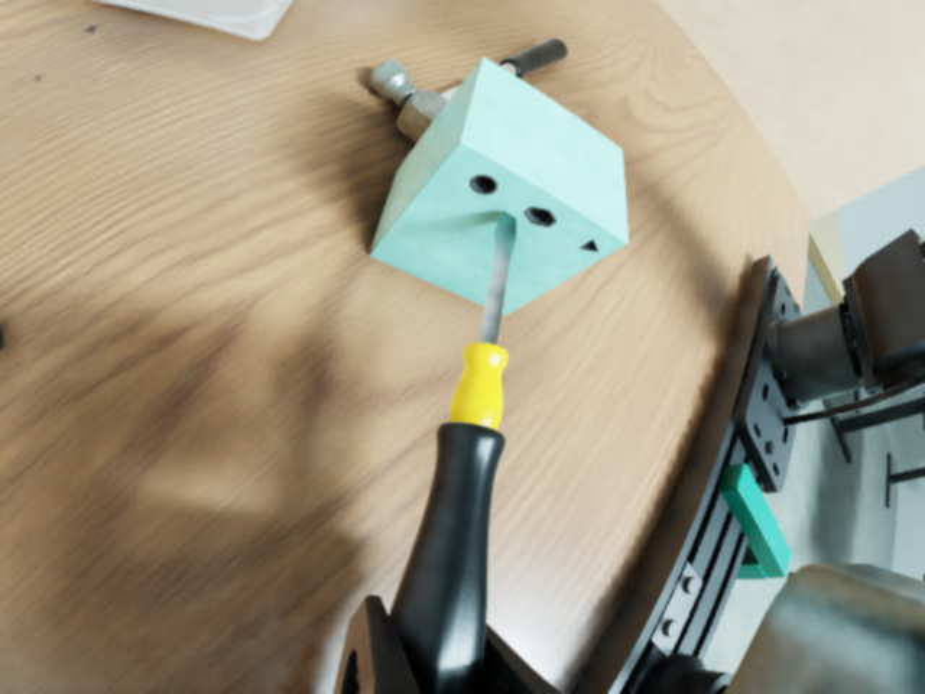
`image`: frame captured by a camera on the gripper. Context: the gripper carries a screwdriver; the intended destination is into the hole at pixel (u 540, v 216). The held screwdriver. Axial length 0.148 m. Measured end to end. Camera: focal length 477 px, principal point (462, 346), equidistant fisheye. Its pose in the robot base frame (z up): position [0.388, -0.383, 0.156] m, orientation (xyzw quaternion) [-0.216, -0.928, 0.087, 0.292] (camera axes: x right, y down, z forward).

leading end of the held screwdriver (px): (509, 214)
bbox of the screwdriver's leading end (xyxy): [501, 210, 516, 219]
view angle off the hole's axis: 49°
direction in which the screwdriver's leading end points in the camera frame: [0.18, -0.92, 0.35]
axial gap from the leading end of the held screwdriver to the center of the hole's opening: 0.12 cm
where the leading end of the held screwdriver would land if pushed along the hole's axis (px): (509, 212)
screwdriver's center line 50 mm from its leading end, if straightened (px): (487, 359)

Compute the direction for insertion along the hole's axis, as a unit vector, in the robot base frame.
[-0.67, -0.74, 0.00]

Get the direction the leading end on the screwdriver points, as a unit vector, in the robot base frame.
[-0.66, -0.75, 0.07]

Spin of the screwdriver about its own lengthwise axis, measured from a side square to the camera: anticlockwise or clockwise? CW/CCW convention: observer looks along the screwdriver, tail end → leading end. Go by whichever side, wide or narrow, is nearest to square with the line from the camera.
clockwise

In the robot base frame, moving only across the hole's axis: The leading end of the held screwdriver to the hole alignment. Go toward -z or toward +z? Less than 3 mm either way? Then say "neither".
+z

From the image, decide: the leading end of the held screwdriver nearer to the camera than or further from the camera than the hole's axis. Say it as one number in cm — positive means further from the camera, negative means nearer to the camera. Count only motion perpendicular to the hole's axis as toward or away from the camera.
-0.04

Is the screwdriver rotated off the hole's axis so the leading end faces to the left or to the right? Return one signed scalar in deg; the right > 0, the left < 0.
1

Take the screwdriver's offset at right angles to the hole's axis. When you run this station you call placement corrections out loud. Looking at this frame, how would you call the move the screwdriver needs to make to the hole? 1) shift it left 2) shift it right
2

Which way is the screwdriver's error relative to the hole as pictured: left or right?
Left

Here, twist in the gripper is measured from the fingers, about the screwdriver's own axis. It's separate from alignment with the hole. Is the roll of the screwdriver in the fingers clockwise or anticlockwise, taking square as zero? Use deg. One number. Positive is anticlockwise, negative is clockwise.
-6

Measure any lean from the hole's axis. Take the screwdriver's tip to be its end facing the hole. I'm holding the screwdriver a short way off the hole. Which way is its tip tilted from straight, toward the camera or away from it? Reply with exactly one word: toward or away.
toward

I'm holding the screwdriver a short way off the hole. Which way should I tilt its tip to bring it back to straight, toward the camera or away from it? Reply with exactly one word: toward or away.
away

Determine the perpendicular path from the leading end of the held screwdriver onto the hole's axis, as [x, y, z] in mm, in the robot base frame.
[-6.3, 5.8, 5.0]
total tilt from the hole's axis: 4°
